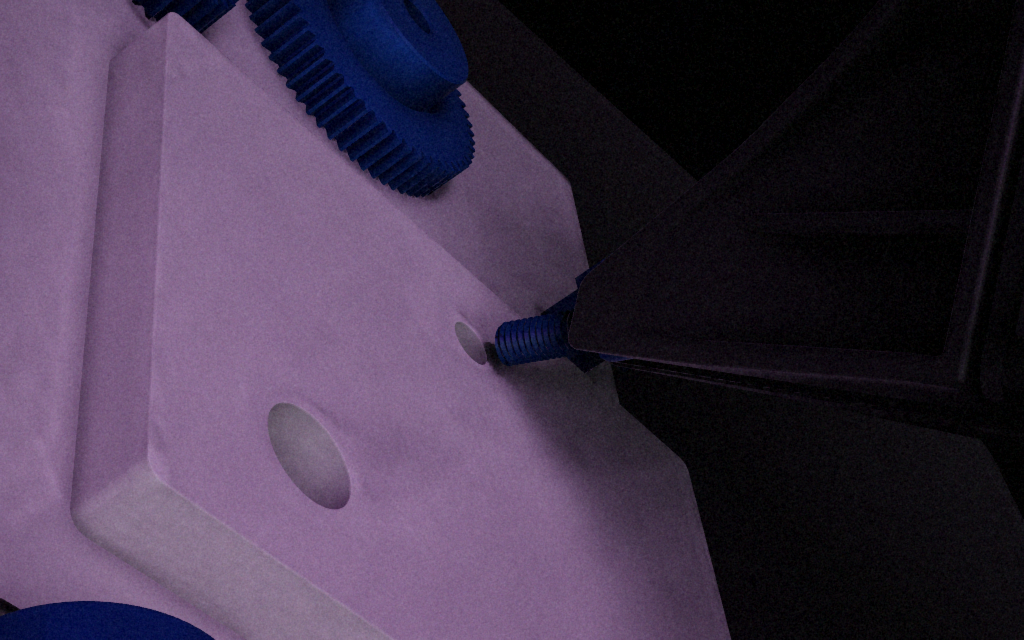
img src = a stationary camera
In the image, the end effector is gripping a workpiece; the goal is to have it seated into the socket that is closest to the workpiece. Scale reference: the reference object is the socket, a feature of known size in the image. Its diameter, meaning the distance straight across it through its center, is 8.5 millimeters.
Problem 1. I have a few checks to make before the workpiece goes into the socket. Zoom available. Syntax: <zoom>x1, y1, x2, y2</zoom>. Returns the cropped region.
<zoom>440, 270, 600, 430</zoom>
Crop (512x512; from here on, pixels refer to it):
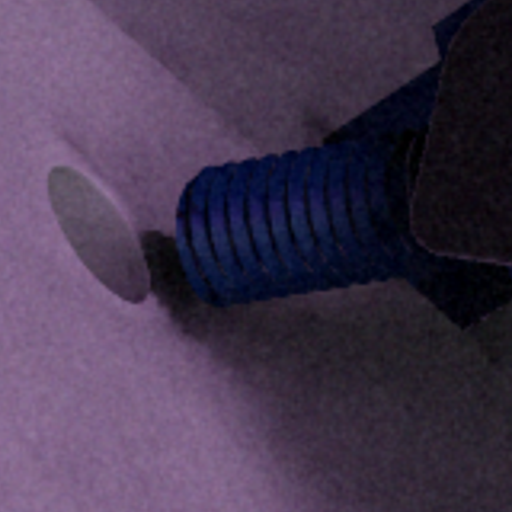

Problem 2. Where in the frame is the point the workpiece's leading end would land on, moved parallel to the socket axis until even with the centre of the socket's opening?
[154, 276]

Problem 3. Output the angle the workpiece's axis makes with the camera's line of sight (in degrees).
60 deg

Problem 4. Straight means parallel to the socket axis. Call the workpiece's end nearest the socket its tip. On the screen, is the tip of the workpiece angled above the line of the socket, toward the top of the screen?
Yes

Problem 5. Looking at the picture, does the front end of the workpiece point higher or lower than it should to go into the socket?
higher

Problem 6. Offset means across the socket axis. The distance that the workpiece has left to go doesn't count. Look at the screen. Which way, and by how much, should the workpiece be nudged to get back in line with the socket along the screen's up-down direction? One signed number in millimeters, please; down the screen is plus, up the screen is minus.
-4 mm

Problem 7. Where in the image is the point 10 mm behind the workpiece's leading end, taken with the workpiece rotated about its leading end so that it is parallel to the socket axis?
[353, 143]

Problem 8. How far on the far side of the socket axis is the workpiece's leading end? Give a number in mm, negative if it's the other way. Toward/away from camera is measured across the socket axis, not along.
3

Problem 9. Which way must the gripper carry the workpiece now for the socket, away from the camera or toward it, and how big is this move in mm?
Toward the camera, 3 mm.

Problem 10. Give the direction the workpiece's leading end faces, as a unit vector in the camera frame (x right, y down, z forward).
[-0.85, 0.16, 0.50]

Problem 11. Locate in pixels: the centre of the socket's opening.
[100, 232]

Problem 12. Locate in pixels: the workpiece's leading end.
[211, 237]

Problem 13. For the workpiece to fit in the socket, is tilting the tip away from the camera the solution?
No

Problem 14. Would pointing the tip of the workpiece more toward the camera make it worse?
No
